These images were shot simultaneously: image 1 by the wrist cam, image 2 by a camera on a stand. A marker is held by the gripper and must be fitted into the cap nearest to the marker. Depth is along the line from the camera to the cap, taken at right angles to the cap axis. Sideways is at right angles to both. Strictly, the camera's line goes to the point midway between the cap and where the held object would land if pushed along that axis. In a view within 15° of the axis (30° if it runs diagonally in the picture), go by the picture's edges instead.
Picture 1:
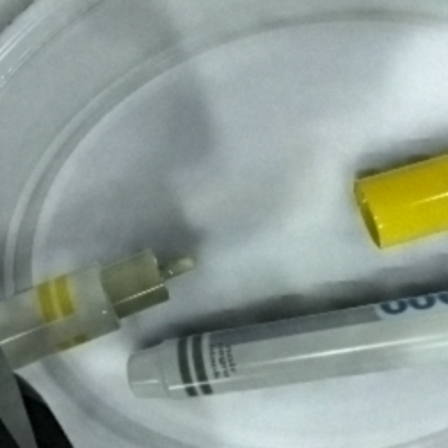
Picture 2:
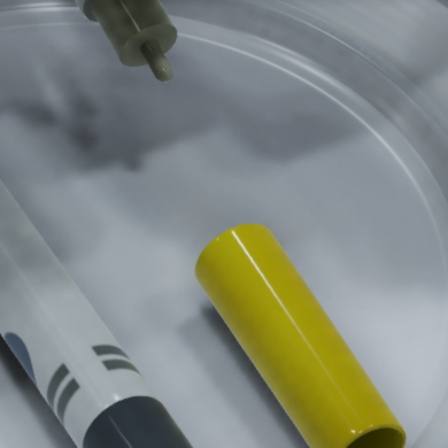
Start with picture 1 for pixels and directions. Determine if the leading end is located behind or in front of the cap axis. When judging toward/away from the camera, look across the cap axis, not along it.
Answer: In front
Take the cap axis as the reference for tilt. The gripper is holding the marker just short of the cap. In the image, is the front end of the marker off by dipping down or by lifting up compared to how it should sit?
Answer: up
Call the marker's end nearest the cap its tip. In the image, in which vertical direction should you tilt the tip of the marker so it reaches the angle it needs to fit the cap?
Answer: Down
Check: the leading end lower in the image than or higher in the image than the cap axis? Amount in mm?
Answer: Higher, 0.7 mm
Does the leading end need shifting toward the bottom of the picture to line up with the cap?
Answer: Yes
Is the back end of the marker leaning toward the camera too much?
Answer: Yes
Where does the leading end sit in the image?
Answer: x=196, y=259
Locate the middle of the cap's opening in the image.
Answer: x=367, y=214
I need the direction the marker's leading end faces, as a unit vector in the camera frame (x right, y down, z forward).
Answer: [0.92, -0.38, -0.05]
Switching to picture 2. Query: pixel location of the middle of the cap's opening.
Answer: x=234, y=256
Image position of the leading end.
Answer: x=168, y=80
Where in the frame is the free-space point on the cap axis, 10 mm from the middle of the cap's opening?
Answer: x=206, y=214
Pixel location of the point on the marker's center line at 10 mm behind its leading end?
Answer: x=142, y=35
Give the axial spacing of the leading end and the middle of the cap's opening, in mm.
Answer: 35.4 mm
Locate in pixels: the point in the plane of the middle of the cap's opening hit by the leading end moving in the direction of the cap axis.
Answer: x=265, y=221
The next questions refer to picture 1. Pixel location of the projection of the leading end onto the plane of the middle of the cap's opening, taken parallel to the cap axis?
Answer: x=371, y=209
